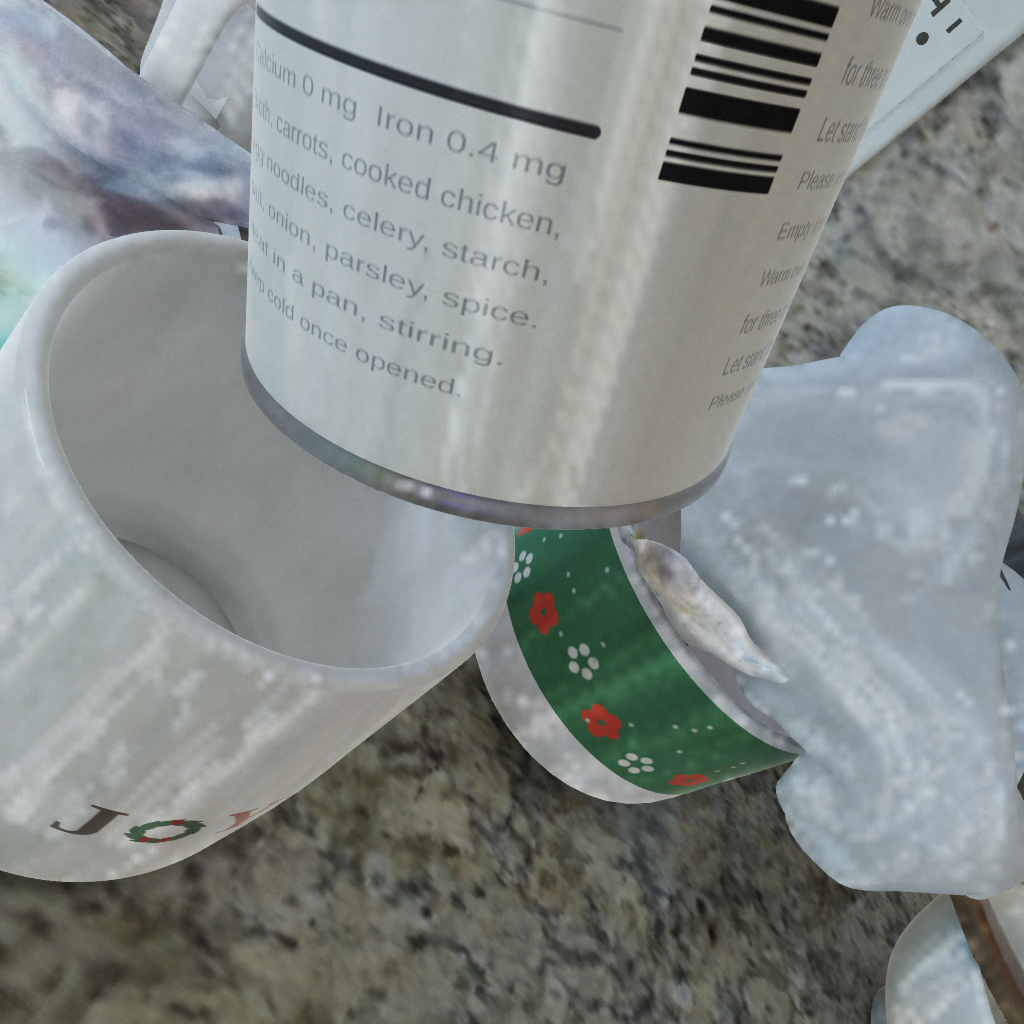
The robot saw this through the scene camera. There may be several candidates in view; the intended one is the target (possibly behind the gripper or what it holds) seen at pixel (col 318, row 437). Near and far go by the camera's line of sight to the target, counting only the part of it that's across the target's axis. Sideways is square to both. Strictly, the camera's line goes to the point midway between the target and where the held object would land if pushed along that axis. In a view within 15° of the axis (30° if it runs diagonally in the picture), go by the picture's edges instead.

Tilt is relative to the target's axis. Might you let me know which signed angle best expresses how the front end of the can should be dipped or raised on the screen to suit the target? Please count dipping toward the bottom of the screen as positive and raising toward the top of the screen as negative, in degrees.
-31°
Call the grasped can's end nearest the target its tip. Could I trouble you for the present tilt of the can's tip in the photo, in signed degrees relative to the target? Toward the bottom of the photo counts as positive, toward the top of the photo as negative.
+31°
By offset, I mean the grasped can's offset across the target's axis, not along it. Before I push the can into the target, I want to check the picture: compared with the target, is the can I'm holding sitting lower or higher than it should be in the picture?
lower
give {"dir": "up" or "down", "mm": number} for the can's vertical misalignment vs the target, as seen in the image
{"dir": "down", "mm": 13.2}
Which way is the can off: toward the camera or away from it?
Away from the camera, 6.0 mm.
